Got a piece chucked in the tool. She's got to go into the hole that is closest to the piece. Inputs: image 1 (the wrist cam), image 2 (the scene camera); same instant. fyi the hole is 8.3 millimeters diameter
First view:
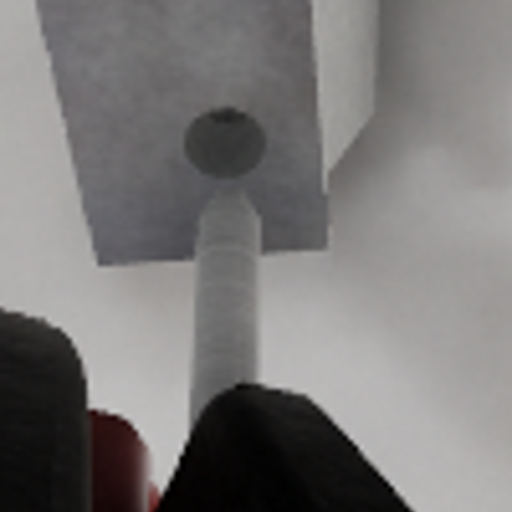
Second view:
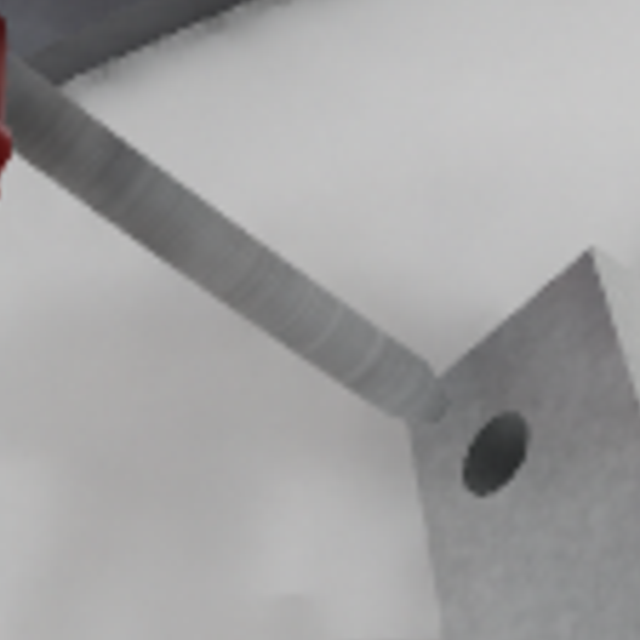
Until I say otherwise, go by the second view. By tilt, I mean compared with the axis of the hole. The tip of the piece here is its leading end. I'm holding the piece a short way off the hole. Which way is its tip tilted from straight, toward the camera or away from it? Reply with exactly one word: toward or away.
toward
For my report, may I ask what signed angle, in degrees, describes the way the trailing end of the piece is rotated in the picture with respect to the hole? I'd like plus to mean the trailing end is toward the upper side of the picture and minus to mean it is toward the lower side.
+3°
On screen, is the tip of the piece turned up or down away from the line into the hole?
down
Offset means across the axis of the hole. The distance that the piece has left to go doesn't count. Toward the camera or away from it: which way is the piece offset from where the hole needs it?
Away
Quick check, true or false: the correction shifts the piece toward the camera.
True
